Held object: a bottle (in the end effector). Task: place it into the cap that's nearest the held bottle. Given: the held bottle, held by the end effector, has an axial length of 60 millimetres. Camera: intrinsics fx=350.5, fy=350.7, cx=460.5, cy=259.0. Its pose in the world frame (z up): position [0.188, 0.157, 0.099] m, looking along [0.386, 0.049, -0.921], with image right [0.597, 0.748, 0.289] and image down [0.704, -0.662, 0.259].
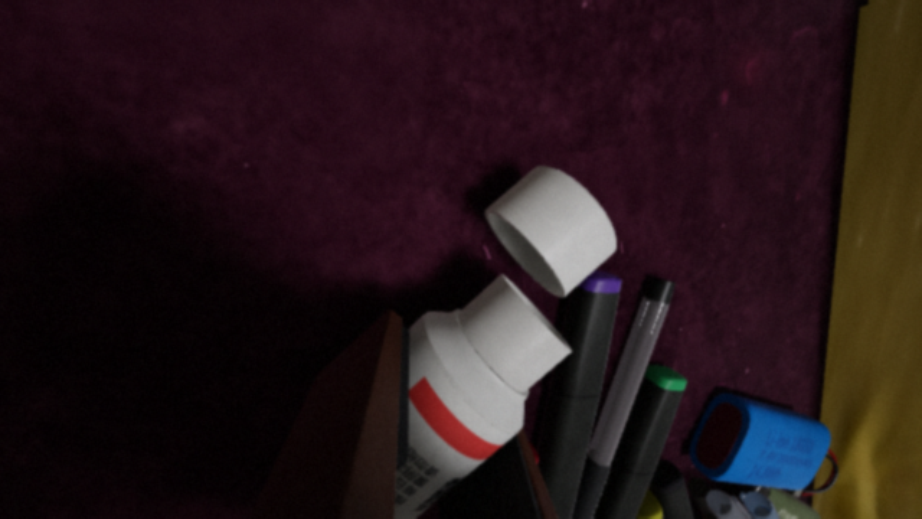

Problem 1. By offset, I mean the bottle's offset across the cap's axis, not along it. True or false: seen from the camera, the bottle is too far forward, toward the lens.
True

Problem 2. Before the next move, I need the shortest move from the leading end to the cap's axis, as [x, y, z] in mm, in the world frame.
[-9.0, 0.1, -9.9]

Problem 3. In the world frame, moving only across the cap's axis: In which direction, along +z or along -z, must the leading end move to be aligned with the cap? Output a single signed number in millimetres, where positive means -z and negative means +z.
9.9

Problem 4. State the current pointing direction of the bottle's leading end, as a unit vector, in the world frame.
[-0.09, 0.99, 0.14]

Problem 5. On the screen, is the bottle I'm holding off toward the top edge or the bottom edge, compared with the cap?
bottom

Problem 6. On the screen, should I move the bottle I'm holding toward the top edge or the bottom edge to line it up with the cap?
top

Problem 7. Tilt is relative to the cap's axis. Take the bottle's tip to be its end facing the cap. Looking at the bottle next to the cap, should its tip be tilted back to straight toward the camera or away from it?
Its tip should be tilted back away from the camera.

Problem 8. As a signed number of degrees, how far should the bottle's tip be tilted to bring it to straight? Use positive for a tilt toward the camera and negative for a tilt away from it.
-10°
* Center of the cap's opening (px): (522, 253)
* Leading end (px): (536, 310)
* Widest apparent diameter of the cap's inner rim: 106 px
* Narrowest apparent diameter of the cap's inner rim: 21 px
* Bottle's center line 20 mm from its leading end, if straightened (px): (474, 365)
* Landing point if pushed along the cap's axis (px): (559, 289)
